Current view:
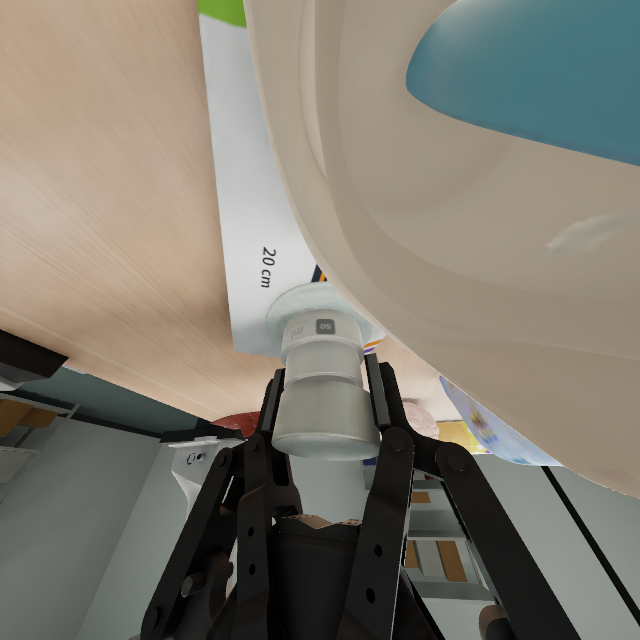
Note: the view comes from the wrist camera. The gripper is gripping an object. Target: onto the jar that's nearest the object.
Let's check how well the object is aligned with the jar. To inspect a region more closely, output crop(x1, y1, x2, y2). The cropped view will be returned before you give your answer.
crop(240, 330, 400, 490)
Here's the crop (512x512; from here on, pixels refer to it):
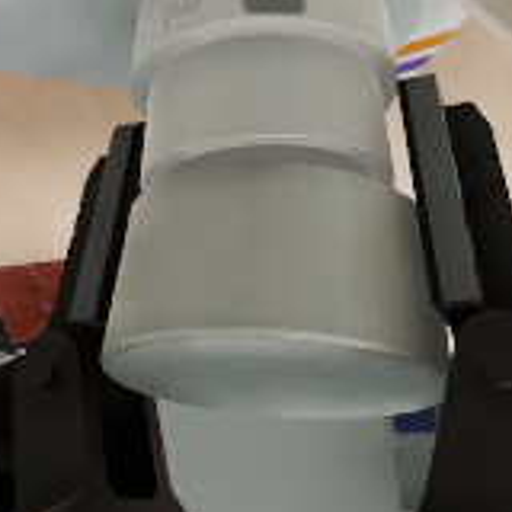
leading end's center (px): [279, 232]
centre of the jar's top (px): [267, 193]
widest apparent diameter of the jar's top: 257 px
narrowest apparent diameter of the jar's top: 97 px
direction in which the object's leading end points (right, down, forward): [0.06, -0.71, 0.71]
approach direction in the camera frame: [-0.02, -0.76, 0.66]
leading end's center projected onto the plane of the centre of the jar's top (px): [278, 209]

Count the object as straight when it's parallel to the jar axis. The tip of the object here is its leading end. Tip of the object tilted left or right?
Right

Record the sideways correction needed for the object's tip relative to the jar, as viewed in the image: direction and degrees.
Left, 4.5°

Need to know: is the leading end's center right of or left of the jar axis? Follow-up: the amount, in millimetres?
right, 1.8 mm

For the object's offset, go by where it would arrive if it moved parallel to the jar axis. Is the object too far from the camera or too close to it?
Too far from the camera, by 8.2 mm.

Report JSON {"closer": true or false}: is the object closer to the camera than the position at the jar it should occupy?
{"closer": false}

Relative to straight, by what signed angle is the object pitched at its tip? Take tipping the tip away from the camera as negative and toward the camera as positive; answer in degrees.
-4.3°
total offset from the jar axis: 8.4 mm
